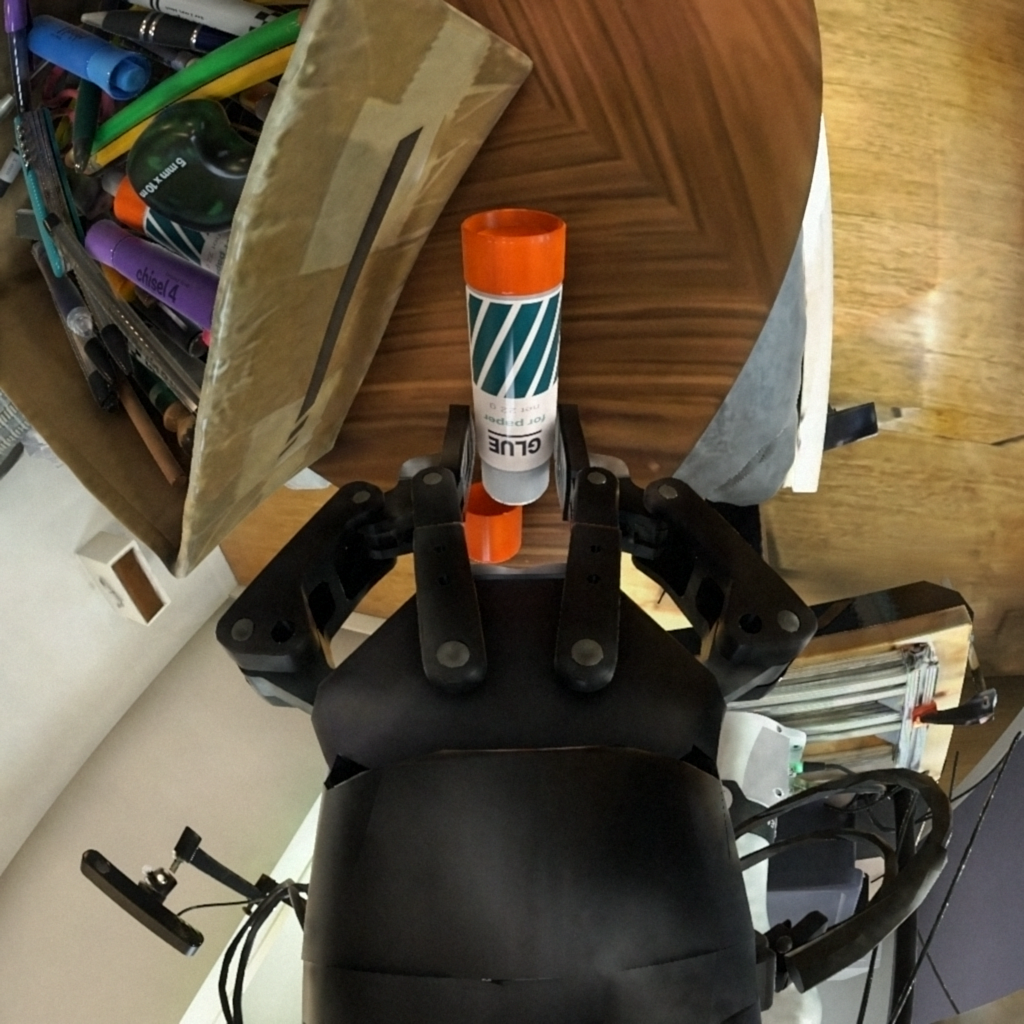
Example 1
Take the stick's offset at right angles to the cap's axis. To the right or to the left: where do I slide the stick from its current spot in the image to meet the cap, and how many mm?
To the left, 10 mm
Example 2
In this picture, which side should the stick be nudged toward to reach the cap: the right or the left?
It should be nudged toward the left.
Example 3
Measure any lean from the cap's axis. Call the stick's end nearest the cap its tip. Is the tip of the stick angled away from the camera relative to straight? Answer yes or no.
yes
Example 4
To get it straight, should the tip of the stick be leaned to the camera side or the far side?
Lean it 12.8° to the camera side.
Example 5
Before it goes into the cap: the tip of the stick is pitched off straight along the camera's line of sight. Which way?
Away from the lens
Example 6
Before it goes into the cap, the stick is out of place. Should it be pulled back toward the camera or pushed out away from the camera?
Pushed out
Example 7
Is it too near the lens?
Yes
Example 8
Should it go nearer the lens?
No
